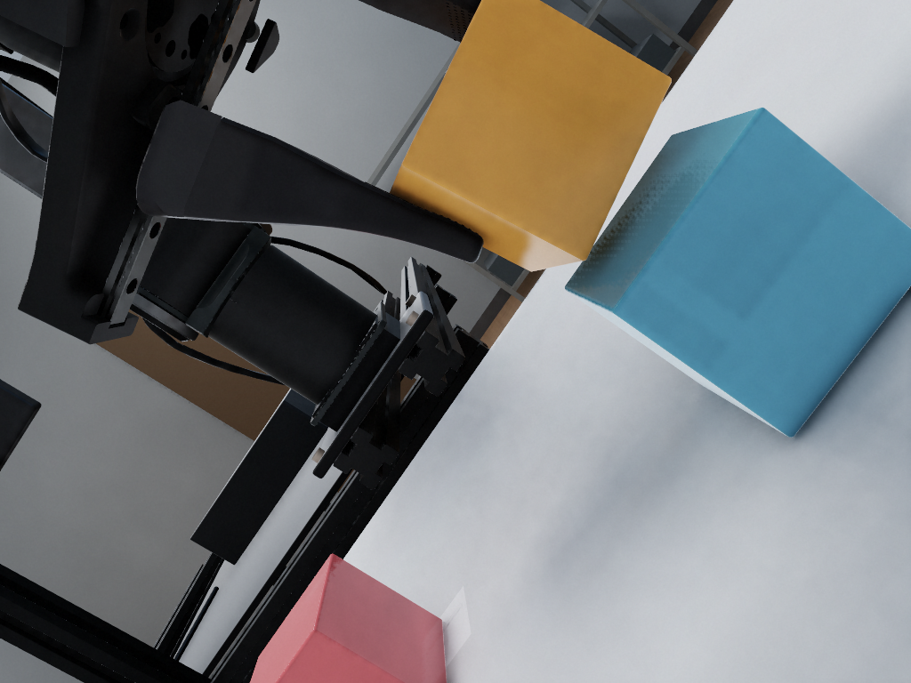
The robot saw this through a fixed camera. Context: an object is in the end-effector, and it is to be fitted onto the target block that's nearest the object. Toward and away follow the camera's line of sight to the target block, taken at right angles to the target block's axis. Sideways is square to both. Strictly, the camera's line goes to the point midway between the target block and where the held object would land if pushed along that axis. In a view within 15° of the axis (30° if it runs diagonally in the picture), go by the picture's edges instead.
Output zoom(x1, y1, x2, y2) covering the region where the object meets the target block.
zoom(310, 0, 860, 550)
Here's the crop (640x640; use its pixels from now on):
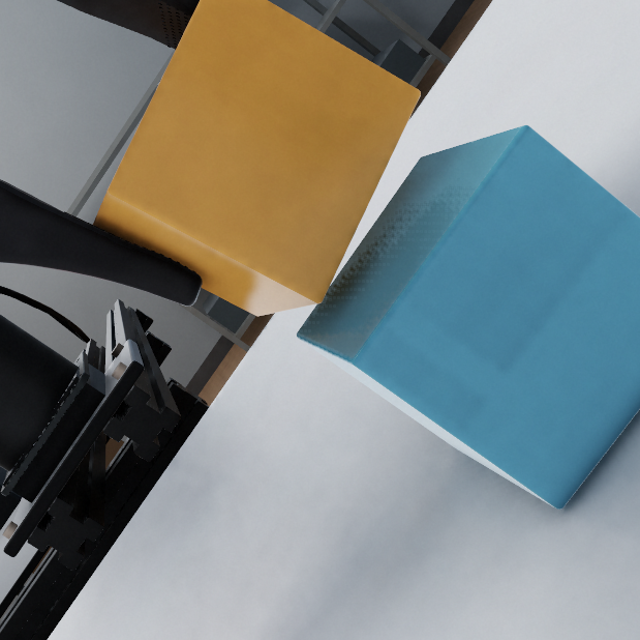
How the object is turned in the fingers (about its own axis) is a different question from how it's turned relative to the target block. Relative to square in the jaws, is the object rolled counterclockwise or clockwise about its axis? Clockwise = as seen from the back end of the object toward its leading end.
Counterclockwise
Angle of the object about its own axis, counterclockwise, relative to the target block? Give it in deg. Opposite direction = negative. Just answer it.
9
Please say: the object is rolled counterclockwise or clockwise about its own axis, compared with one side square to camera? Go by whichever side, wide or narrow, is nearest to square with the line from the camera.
Counterclockwise
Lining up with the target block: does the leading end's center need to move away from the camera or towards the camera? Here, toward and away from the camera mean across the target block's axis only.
Towards
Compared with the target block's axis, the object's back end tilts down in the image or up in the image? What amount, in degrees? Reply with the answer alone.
Down, 7°
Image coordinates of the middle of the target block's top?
(390, 245)
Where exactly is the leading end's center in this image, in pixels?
(331, 217)
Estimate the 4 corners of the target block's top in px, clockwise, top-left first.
(420, 152), (528, 120), (351, 365), (291, 335)
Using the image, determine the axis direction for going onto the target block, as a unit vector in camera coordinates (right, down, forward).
[0.82, 0.55, 0.16]
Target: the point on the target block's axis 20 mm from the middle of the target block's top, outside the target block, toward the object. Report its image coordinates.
(292, 172)
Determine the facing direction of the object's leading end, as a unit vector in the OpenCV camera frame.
[0.89, 0.44, 0.16]
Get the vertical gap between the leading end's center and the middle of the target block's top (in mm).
5.9 mm
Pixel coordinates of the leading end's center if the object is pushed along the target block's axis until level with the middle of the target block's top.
(356, 235)
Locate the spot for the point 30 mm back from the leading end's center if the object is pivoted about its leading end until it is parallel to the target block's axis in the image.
(203, 122)
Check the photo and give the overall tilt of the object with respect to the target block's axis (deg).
8°
